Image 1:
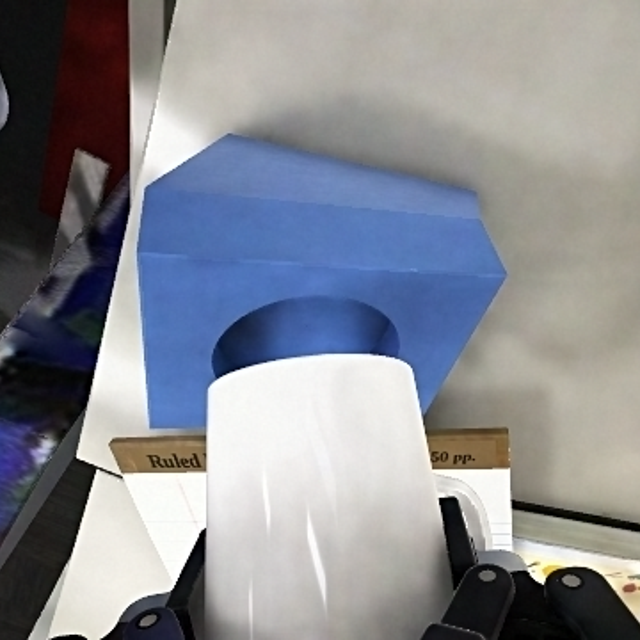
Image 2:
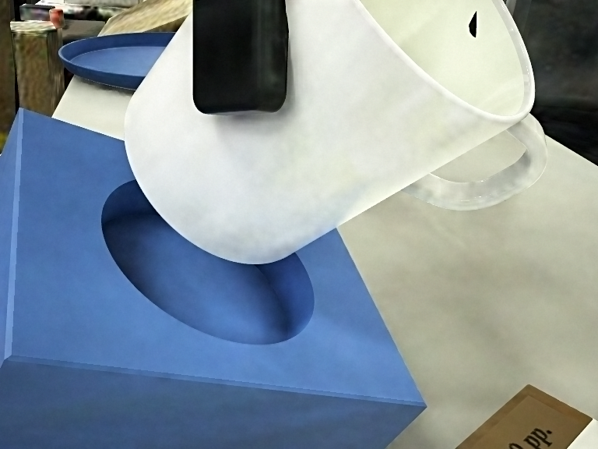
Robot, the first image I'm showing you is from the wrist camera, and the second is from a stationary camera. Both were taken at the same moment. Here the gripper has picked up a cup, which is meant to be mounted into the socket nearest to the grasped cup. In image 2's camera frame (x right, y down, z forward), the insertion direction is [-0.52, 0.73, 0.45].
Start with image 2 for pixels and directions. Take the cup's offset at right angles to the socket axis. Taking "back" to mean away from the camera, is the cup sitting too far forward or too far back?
too far back
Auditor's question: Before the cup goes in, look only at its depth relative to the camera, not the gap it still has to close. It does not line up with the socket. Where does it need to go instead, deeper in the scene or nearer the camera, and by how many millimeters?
Nearer the camera, 11.5 mm
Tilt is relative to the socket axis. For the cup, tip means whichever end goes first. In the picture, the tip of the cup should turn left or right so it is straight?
right
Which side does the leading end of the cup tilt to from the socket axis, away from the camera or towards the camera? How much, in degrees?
Away, 16.9 degrees
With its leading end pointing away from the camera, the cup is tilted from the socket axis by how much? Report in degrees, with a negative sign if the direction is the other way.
16.9
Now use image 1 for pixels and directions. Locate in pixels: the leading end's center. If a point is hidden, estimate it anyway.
[312, 382]
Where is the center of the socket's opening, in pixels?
[308, 359]
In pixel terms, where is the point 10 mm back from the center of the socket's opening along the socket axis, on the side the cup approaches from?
[311, 381]
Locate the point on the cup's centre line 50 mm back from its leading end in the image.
[327, 546]
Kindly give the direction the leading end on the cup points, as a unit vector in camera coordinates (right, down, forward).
[-0.13, -0.94, 0.32]
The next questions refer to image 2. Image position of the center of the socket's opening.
[215, 252]
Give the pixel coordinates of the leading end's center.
[226, 164]
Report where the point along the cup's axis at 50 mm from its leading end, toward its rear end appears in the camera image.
[337, 61]
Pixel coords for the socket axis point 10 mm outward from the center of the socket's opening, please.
[231, 228]
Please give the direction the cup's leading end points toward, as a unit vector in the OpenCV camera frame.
[-0.62, 0.44, 0.65]
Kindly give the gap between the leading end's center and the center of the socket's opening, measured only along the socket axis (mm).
21.1 mm
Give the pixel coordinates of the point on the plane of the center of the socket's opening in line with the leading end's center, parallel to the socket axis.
[195, 216]
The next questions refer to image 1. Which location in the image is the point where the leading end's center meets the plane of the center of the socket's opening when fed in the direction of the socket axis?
[305, 332]
